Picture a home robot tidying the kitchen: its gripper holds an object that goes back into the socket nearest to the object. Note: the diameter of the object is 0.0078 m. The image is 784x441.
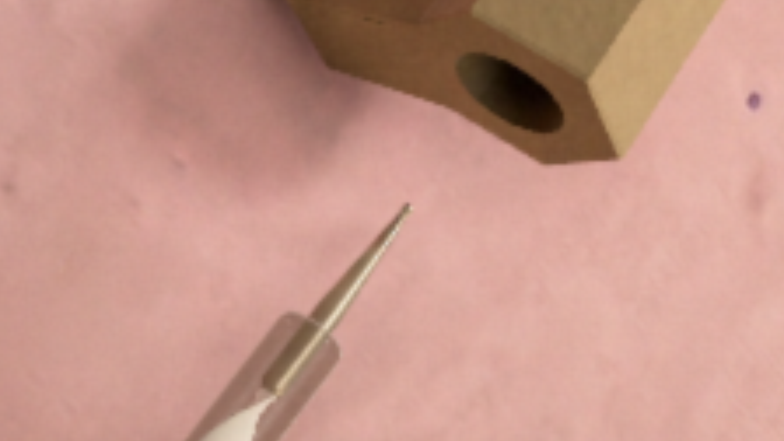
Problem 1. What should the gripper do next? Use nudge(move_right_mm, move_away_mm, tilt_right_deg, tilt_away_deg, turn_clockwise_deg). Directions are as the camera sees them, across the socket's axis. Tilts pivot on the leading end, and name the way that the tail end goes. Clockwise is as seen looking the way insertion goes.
nudge(1.9, -3.8, 3, -5, 0)
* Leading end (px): (410, 205)
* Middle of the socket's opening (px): (509, 93)
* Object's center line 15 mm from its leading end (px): (325, 317)
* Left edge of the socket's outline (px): (456, 59)
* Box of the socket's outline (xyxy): [455, 52, 564, 133]
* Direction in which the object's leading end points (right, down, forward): [0.61, -0.77, 0.19]
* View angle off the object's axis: 75°
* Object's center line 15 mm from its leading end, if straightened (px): (333, 319)
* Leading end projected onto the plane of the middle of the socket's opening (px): (485, 95)
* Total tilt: 6°
